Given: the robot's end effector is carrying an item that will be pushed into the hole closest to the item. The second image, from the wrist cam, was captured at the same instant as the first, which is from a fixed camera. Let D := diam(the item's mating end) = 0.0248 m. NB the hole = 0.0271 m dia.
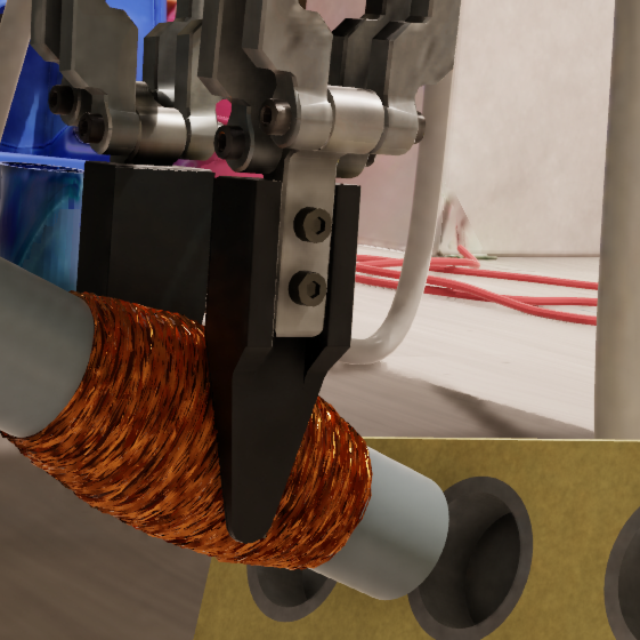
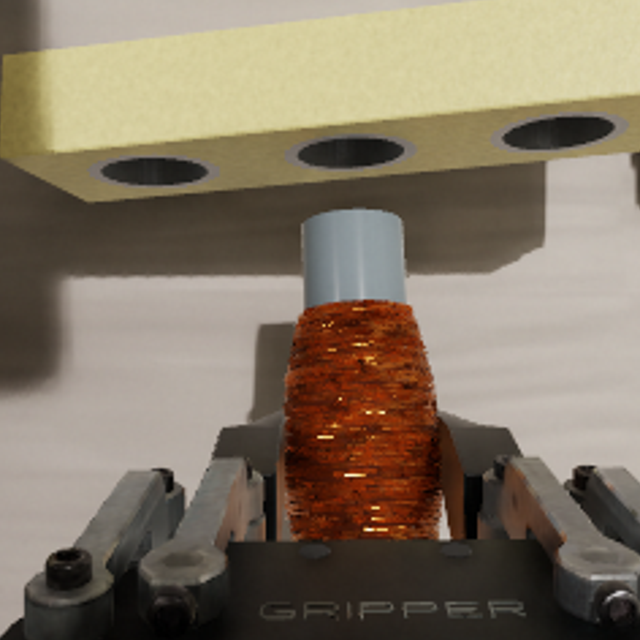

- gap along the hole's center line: 18.2 mm
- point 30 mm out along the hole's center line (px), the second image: [356, 272]
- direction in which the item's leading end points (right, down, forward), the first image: [0.72, 0.40, 0.57]

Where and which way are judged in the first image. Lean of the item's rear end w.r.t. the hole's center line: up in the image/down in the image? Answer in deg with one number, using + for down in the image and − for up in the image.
-5
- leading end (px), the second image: [351, 224]
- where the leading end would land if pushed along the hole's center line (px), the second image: [348, 153]
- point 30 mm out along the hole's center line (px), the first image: [356, 522]
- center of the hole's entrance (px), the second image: [350, 153]
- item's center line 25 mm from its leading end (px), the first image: [305, 491]
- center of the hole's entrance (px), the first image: [467, 559]
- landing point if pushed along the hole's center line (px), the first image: [465, 559]
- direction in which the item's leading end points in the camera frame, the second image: [-0.05, -0.94, 0.33]
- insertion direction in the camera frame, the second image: [-0.05, -0.97, 0.25]
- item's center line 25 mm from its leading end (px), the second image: [356, 325]
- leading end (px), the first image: [399, 536]

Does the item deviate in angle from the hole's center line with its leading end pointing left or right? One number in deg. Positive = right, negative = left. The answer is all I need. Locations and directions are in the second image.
0

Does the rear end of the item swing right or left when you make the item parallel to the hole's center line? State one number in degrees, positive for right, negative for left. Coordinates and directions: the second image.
0

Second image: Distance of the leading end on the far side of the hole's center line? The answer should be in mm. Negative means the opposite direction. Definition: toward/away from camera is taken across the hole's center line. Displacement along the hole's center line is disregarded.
0.0

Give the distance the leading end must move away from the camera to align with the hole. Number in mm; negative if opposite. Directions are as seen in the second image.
0.0
